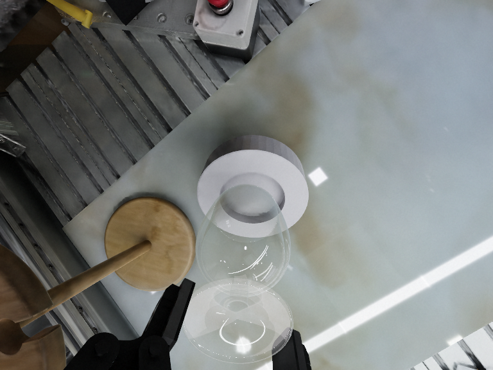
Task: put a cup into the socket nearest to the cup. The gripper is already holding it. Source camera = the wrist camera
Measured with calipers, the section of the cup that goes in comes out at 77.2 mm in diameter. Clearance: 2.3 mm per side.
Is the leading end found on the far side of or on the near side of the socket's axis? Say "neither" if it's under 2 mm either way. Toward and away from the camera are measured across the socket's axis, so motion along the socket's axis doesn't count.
near side

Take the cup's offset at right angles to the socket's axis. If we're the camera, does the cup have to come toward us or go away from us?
away from us
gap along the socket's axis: 34.2 mm
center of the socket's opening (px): [251, 199]
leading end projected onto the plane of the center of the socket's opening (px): [247, 195]
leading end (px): [245, 214]
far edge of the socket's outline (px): [249, 223]
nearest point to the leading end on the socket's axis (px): [250, 218]

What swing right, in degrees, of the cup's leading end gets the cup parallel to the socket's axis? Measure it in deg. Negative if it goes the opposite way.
1

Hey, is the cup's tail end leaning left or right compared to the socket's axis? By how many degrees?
1 degree right

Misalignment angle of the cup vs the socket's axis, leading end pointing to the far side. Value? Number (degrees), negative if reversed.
16

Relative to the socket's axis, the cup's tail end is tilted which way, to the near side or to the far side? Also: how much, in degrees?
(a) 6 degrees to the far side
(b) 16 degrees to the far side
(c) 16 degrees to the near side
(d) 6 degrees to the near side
c
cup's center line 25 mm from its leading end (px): [245, 225]
